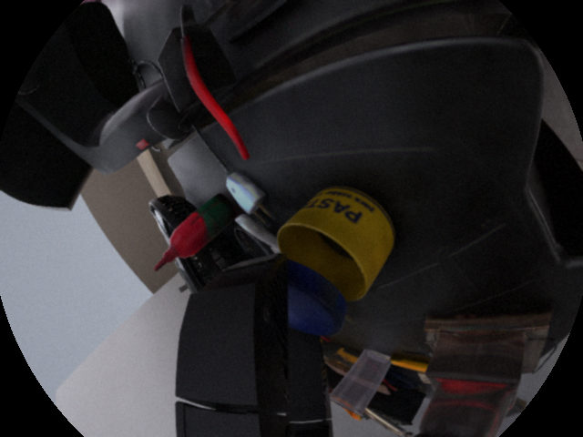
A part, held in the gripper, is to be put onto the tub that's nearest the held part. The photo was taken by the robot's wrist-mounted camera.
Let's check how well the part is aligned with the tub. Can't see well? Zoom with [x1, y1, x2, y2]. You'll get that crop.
[230, 190, 450, 410]
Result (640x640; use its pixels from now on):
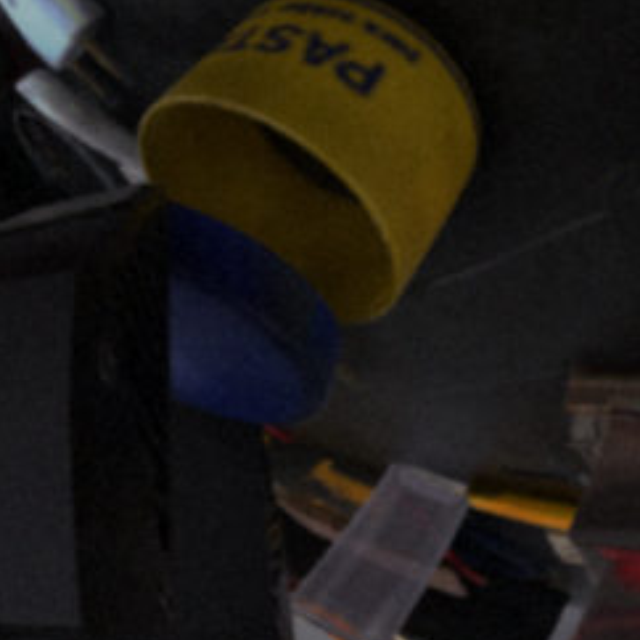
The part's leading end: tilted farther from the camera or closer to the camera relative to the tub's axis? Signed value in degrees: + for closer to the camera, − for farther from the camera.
-7
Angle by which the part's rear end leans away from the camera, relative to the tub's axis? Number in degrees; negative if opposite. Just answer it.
-7
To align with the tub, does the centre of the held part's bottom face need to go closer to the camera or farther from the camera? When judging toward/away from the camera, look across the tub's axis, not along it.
Closer
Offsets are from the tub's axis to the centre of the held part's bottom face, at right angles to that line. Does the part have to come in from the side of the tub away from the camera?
Yes
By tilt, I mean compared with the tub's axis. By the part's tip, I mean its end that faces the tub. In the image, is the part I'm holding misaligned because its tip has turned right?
No
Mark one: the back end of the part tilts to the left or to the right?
right
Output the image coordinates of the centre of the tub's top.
(256,224)
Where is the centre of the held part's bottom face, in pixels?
(197,297)
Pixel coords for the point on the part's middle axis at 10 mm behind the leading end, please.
(176,333)
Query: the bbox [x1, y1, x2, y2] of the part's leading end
[68, 189, 344, 377]
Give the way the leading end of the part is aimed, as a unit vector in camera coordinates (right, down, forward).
[0.46, -0.59, 0.66]
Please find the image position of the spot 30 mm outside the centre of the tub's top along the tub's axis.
(166,335)
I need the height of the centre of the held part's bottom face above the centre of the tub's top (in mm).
14.8
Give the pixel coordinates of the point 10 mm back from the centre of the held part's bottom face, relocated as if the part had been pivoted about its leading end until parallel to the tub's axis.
(169,330)
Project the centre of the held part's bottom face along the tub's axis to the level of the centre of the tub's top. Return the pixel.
(235,249)
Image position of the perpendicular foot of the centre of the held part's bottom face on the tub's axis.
(214,277)
